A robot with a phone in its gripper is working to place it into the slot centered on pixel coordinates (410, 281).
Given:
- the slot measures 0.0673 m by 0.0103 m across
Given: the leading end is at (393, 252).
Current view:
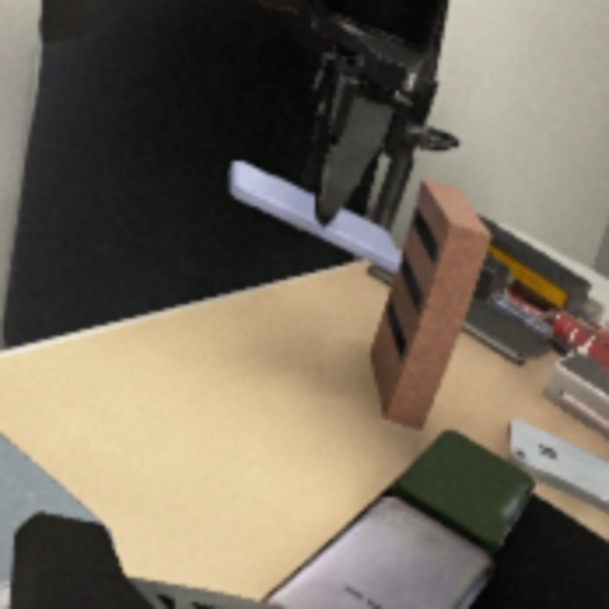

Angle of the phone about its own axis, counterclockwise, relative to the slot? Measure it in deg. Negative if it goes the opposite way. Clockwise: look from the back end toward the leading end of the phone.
+1

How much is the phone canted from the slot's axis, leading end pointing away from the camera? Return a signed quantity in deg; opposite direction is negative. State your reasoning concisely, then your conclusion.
If it were straight, the phone would be seen about 77° from end-on
It's seen about 74° from end-on
Its back end leans 77 - 74 = 3° closer to the camera, so its leading end points farther from the camera
Answer: +3

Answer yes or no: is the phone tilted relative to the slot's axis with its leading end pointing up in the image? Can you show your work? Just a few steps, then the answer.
Leading end at (393, 252)
50 mm back along its center line: (324, 218)
If it were straight, that would be at (319, 231)
The difference has a component of 13.3 px up in the image
At about 1.62 px/mm, that's 13.3 / 1.62 = 8.2 mm
Its back end leans asin(8.2 / 50) = 9° that way, so its leading end points down in the image
Answer: No
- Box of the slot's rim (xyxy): [401, 257, 420, 308]
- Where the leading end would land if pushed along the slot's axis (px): (414, 259)
